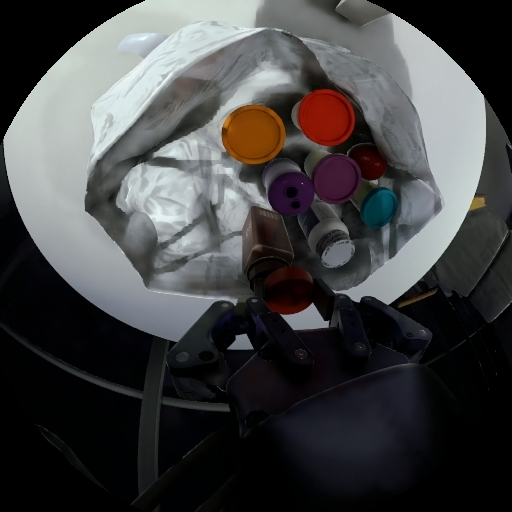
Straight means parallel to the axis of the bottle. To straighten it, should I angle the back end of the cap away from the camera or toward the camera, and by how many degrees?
Away from the camera, 9.1 degrees

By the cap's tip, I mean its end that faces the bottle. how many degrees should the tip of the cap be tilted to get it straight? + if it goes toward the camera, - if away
+9.1°

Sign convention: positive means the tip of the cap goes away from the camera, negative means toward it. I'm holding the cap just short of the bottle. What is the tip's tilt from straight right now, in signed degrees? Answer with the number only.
9.1

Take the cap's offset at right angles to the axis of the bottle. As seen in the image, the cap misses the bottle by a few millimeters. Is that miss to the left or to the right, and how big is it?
To the right, 15 mm

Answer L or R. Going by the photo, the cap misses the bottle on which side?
R
